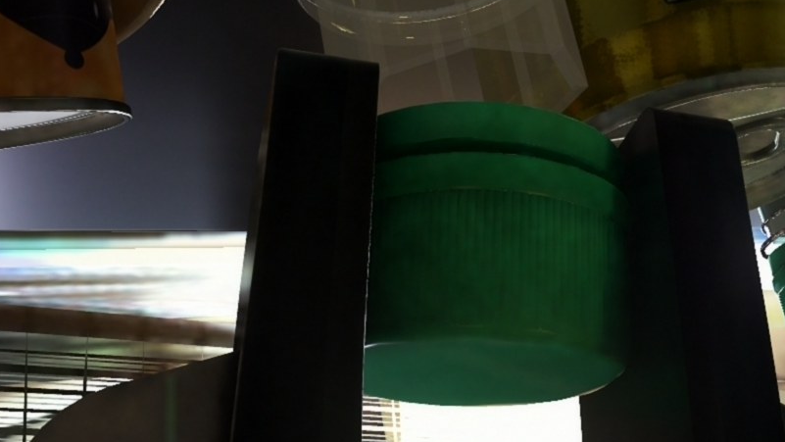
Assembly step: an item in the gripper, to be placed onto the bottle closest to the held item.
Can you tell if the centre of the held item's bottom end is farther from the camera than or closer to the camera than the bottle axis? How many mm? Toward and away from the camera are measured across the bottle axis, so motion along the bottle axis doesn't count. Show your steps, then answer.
Leading end at x=478, y=167, bottle at x=465, y=104
Gap along the axis ≈ 3.4 mm
Pushed straight on, it lands at x=470, y=131
Its miss has a component of 28.3 px farther from the camera
Scale that way ≈ 5.16 px/mm
Offset = 28.3 / 5.16 = 5.5 mm
Final answer: Farther, 5.5 mm

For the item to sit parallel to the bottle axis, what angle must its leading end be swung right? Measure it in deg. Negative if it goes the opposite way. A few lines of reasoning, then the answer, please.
Leading end at x=478, y=167
10 mm back along its center line: x=475, y=278
If it were straight, that would be at x=501, y=276
The difference has a component of 26.2 px left
At about 12.18 px/mm, that's 26.2 / 12.18 = 2.2 mm
Its rear end leans asin(2.2 / 10) = 13° that way, so its leading end points right
Final answer: -13

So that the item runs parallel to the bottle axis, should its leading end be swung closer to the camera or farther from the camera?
Closer

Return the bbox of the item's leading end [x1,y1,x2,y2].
[329, 99, 623, 220]

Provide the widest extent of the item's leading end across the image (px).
294 px

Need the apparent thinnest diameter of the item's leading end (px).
120 px

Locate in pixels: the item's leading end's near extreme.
x=464, y=99

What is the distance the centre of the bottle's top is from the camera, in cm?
9.1 cm

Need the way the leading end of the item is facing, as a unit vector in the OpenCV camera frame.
[-0.01, -0.91, 0.42]

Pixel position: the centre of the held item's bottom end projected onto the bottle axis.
x=473, y=141

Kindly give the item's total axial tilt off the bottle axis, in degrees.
13°
